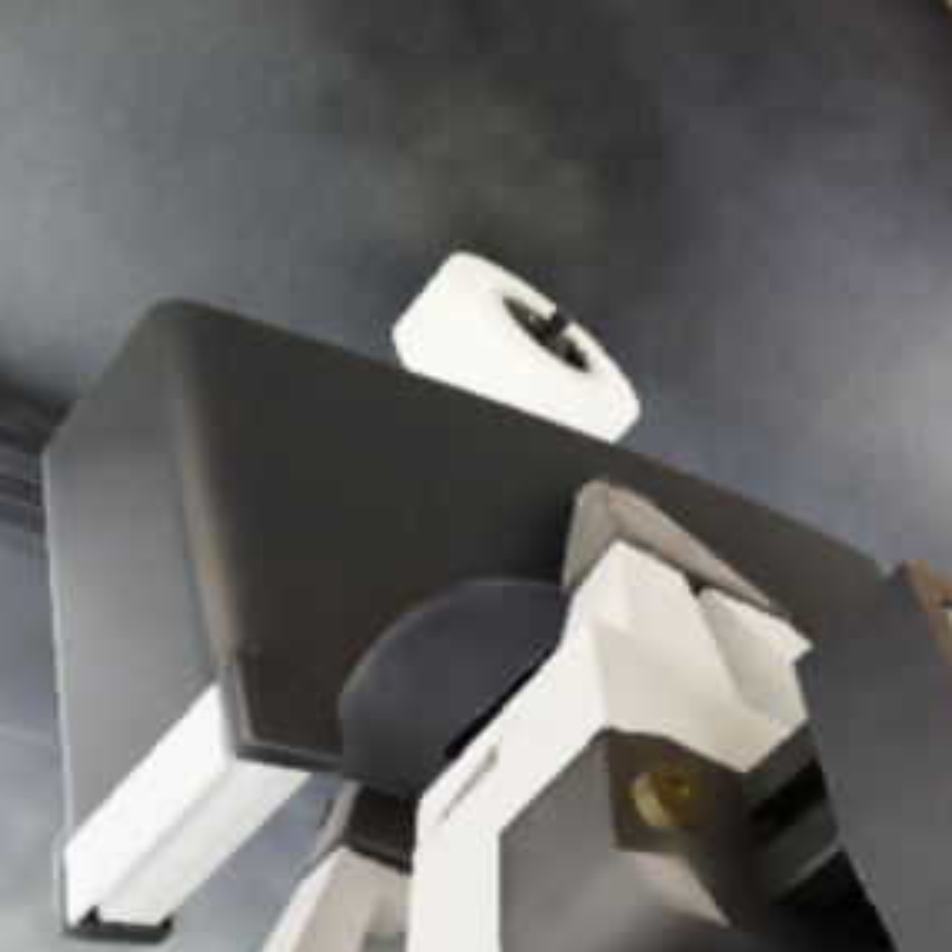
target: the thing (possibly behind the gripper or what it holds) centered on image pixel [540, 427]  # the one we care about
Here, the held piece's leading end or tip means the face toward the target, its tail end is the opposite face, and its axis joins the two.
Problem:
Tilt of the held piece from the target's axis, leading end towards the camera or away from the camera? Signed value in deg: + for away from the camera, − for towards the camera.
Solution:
-14
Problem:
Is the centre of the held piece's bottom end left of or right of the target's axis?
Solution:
Left
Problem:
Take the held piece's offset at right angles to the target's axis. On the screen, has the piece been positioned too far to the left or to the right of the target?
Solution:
It has been positioned too far to the left.
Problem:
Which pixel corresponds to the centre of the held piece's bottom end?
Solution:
(533, 546)
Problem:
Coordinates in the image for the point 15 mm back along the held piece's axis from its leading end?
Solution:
(560, 615)
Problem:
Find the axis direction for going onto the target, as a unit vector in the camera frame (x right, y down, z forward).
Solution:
[-0.21, -0.53, 0.82]
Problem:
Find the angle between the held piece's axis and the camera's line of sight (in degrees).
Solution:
51°
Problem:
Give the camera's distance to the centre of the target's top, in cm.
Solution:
22.8 cm
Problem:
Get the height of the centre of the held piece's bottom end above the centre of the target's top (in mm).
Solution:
35.1 mm
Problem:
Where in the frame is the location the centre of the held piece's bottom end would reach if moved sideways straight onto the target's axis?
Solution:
(574, 531)
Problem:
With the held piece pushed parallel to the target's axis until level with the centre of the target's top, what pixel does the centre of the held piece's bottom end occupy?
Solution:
(505, 440)
